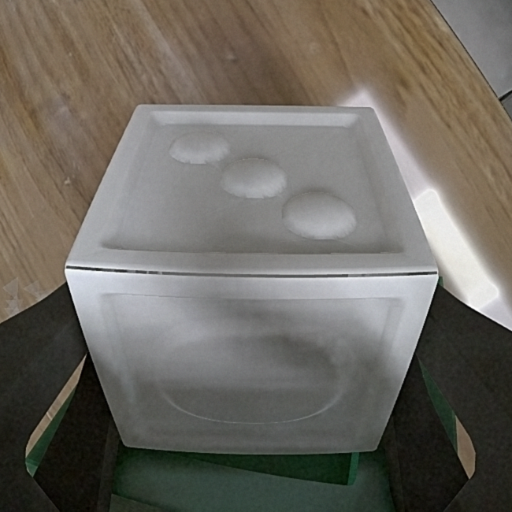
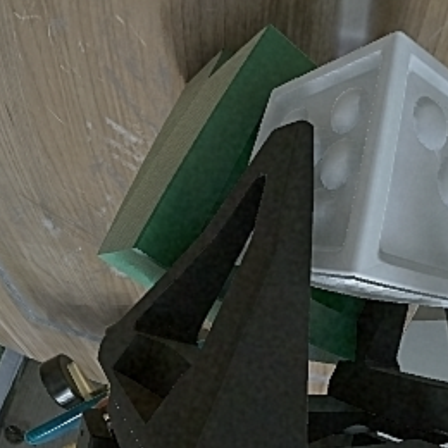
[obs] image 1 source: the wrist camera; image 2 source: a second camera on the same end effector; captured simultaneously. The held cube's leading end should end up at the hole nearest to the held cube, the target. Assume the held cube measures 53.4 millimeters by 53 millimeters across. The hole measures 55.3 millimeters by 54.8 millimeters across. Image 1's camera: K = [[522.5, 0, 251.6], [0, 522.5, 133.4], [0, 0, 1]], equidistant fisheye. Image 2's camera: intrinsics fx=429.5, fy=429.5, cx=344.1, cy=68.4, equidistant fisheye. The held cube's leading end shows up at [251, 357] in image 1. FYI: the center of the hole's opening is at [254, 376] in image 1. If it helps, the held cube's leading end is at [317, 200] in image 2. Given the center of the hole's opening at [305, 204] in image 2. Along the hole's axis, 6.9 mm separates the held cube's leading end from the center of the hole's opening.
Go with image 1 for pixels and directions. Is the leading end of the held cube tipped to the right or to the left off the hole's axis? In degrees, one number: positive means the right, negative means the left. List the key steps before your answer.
Leading end at [251, 357]
50 mm back along its center line: [253, 185]
If it were straight, that would be at [250, 166]
The difference has a component of 3.1 px to the right
At about 5.47 px/mm, that's 3.1 / 5.47 = 0.6 mm
Its back end leans asin(0.6 / 50) = 1° that way, so its leading end points to the left
=> -1
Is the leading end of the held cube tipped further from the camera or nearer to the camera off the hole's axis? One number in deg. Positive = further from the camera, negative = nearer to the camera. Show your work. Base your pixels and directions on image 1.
If it were straight, the held cube would be seen about 45° from end-on
It's seen about 37° from end-on
Its back end leans 45 - 37 = 8° nearer to the camera, so its leading end points further from the camera
=> 8
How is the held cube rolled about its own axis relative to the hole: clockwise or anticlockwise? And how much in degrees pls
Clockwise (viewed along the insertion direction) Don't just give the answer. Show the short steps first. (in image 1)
Across its leading end, its midline runs from [141, 352] to [362, 356]
Matched to the hole, that would run from [148, 334] to [362, 375]
So it's rolled about 13° anticlockwise
=> anticlockwise, 13°
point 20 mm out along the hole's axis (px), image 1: [253, 316]
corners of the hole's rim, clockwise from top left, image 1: [186, 294], [372, 319], [354, 486], [104, 435]
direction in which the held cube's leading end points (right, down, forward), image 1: [-0.01, 0.88, 0.48]
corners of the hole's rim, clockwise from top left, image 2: [272, 93], [381, 179], [342, 314], [199, 234]
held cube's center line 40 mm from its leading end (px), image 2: [416, 189]
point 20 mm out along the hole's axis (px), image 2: [346, 191]
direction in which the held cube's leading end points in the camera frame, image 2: [-0.65, 0.28, 0.71]
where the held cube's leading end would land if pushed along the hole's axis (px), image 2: [304, 203]
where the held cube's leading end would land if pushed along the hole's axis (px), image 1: [252, 376]
